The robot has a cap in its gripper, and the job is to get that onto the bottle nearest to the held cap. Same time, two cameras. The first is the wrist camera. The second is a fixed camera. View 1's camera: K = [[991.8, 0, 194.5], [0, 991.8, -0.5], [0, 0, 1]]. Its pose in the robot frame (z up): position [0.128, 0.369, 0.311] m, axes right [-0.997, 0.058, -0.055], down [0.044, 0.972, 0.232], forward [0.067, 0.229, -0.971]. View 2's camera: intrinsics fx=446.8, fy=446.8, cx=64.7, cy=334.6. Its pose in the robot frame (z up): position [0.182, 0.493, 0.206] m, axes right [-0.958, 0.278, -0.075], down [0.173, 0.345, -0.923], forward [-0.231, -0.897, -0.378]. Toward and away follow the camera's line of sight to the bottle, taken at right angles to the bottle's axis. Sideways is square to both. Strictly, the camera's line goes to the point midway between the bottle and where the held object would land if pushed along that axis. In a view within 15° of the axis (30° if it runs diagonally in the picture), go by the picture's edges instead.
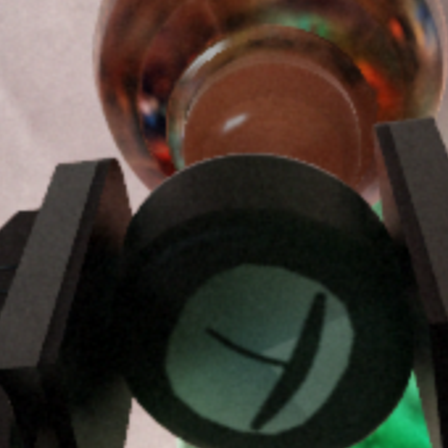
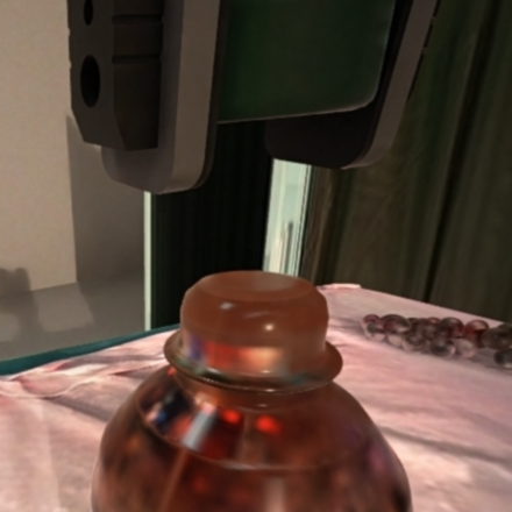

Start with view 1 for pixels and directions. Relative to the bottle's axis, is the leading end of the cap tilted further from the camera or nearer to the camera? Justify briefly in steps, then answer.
If it were straight, the cap would be seen about 28° from end-on
It's seen about 32° from end-on
Its back end leans 32 - 28 = 4° further from the camera, so its leading end points nearer to the camera
=> nearer

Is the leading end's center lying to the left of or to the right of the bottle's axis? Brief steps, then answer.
Leading end at (258, 265), bottle at (272, 165)
Gap along the axis ≈ 27.4 mm
Pushed straight on, it lands at (256, 169)
Its miss has a component of 16.1 px to the left
Scale that way ≈ 7.14 px/mm
Offset = 16.1 / 7.14 = 2.3 mm
=> left

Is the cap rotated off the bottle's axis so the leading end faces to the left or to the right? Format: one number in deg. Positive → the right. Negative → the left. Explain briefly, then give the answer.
Leading end at (258, 265)
10 mm back along its center line: (257, 317)
If it were straight, that would be at (258, 312)
The difference has a component of 1.7 px to the left
At about 9.63 px/mm, that's 1.7 / 9.63 = 0.2 mm
Its back end leans asin(0.2 / 10) = 1° that way, so its leading end points to the right
=> 1
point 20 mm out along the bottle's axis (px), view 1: (276, 231)
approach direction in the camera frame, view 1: [0.05, -0.23, 0.97]
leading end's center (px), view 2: (257, 119)
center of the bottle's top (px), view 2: (253, 280)
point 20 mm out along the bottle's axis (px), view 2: (263, 166)
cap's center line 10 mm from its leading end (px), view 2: (265, 46)
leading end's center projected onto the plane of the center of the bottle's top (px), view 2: (244, 282)

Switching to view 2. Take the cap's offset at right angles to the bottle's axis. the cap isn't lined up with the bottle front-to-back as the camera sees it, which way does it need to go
back, away from the camera
